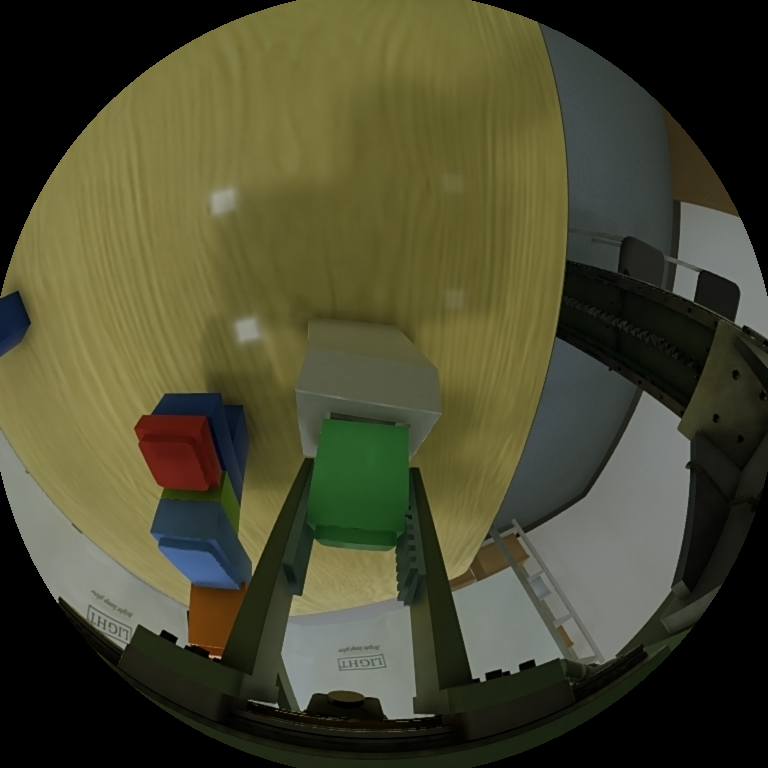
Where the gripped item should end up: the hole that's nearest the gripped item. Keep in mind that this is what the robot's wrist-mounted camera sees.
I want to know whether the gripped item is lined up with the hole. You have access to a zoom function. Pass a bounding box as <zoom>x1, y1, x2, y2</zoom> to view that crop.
<zoom>230, 340, 490, 600</zoom>
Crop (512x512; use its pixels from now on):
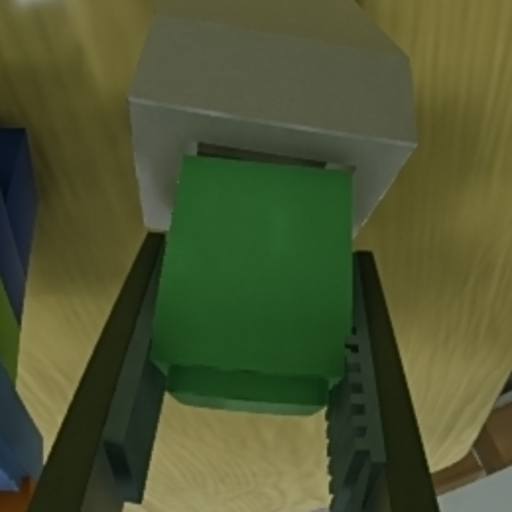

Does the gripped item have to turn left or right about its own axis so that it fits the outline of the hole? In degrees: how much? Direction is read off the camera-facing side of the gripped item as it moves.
Right, 5°
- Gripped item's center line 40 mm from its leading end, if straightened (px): (244, 389)
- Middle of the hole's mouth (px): (261, 194)
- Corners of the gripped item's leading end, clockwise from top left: (183, 153), (352, 170), (328, 236), (194, 223)
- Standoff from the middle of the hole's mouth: 3.3 mm

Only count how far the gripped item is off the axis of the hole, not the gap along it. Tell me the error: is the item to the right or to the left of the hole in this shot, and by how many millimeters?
To the right, 0.8 millimeters

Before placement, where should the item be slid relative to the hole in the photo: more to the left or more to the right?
It should be slid more to the left.

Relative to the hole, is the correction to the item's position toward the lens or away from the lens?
Away from the lens

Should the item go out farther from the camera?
Yes
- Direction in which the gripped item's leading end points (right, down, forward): [0.05, -0.77, 0.64]
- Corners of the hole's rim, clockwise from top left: (185, 139), (357, 166), (320, 234), (184, 214)
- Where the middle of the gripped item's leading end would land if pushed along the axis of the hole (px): (265, 187)
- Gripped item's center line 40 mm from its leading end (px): (247, 390)
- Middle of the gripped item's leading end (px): (264, 201)

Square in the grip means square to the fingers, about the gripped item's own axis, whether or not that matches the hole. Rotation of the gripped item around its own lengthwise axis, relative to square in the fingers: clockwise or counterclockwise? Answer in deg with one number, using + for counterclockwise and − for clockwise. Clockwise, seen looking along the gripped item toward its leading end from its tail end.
0
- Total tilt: 1°
